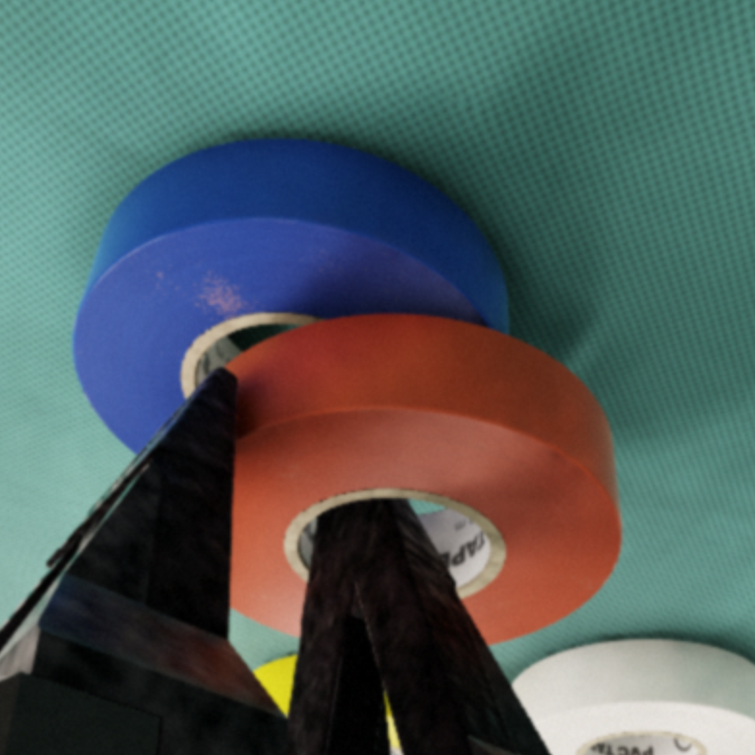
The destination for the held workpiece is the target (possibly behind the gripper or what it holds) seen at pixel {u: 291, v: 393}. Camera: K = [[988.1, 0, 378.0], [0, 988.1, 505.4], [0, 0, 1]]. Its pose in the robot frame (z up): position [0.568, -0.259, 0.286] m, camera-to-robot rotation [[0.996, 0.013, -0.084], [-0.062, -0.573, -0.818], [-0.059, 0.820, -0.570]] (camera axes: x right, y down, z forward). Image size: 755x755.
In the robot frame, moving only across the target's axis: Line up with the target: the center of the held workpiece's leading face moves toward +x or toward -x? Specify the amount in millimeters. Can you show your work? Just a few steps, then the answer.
Move to the right ≈ -19.8 mm, along [0.99, -0.15, 0.00]
Move further from the camera ≈ -13.5 mm, along [-0.15, -0.99, 0.00]
x: -19.8 × 0.99 + -13.5 × -0.15 = -17.6 mm
Answer: 17.6 mm -x
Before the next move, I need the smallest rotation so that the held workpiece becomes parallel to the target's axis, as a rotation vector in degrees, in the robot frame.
[0, -1, 0]
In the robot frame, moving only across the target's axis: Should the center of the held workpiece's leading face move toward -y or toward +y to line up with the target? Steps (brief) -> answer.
Move to the right ≈ -19.8 mm, along [0.99, -0.15, 0.00]
Move further from the camera ≈ -13.5 mm, along [-0.15, -0.99, 0.00]
y: -19.8 × -0.15 + -13.5 × -0.99 = 16.3 mm
Answer: +y
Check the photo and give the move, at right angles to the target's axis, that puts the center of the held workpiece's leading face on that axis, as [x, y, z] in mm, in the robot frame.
[-17.5, 16.3, 0.0]
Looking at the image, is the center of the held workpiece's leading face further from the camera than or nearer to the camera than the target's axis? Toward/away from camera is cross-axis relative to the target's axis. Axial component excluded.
Further
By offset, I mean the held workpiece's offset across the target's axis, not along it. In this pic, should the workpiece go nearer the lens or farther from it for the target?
Nearer
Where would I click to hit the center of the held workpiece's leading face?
(398, 464)
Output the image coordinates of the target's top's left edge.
(72, 371)
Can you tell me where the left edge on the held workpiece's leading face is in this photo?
(188, 445)
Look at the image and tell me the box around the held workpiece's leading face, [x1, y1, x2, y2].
[187, 310, 612, 573]
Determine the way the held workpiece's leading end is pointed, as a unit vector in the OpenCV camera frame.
[0.05, -0.82, 0.57]
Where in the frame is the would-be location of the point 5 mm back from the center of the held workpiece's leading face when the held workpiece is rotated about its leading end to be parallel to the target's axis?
(397, 487)
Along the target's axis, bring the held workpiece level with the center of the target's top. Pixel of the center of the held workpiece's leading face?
(399, 454)
